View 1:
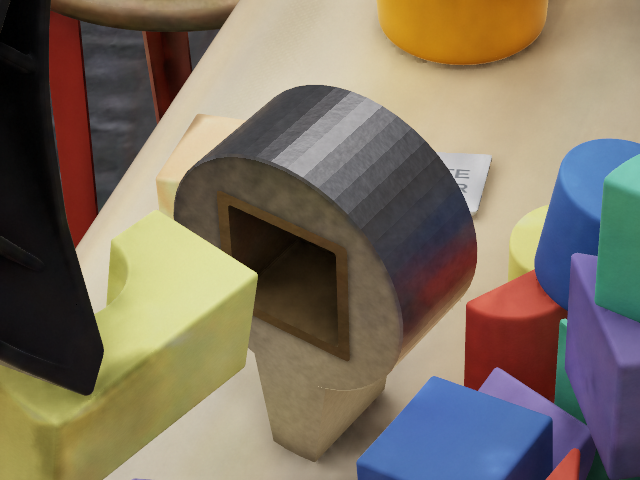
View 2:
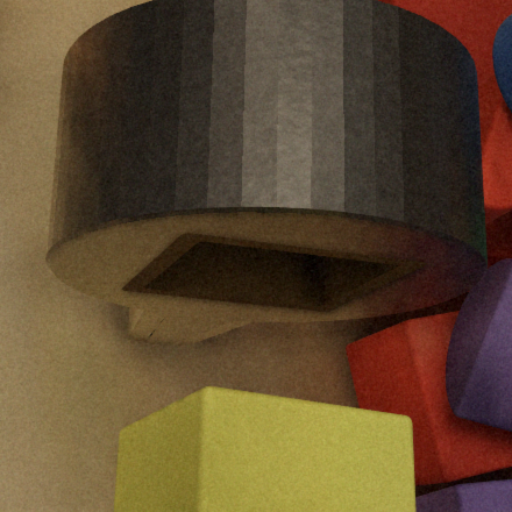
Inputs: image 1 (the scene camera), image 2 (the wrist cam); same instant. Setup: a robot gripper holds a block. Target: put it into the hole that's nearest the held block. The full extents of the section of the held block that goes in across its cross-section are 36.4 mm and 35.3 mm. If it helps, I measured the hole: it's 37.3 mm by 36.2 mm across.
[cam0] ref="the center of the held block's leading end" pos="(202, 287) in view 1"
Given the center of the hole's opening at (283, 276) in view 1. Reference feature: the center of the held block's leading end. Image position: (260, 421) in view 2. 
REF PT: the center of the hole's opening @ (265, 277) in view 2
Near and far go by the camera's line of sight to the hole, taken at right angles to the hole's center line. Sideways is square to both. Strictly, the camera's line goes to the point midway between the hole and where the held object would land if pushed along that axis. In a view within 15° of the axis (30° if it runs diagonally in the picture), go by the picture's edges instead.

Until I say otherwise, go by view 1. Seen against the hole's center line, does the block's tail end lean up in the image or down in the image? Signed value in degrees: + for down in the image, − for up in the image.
-5
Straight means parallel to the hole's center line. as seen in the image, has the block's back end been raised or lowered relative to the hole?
it's been raised.
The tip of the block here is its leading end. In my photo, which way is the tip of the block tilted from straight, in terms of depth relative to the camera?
Away from the camera
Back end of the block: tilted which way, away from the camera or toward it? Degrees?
Toward the camera, 3°
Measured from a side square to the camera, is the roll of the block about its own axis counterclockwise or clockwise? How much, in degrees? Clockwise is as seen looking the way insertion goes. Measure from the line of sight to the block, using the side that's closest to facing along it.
Counterclockwise, 32°
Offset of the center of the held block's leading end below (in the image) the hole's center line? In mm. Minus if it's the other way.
-13.1
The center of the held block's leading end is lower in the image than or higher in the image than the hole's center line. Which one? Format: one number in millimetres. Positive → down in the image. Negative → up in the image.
-13.1
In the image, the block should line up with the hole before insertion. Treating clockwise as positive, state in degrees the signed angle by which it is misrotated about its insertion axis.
+7°
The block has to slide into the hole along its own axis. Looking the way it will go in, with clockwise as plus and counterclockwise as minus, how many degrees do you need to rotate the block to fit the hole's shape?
-7°
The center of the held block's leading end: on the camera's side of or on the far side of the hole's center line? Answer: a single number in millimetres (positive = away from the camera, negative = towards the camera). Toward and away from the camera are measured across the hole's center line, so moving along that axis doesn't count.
-8.3
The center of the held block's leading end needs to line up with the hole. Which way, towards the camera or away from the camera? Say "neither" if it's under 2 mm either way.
Away
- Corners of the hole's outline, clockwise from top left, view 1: (227, 204), (335, 253), (338, 348), (234, 298)
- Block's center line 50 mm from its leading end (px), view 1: (74, 381)
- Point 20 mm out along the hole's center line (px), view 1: (240, 317)
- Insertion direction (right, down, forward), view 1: [0.58, -0.55, 0.60]
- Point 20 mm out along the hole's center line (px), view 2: (263, 385)
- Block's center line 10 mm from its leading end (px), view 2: (259, 483)
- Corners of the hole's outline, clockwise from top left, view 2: (143, 288), (199, 240), (400, 265), (318, 306)
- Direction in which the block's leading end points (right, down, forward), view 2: [0.02, -0.90, 0.43]
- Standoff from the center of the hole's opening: 28.1 mm
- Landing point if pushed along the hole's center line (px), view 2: (263, 255)
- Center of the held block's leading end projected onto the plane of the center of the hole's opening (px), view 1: (264, 230)
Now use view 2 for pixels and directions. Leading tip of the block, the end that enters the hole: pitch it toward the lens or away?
Toward the lens
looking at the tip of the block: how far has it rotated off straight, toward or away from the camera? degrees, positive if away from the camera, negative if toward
+6°
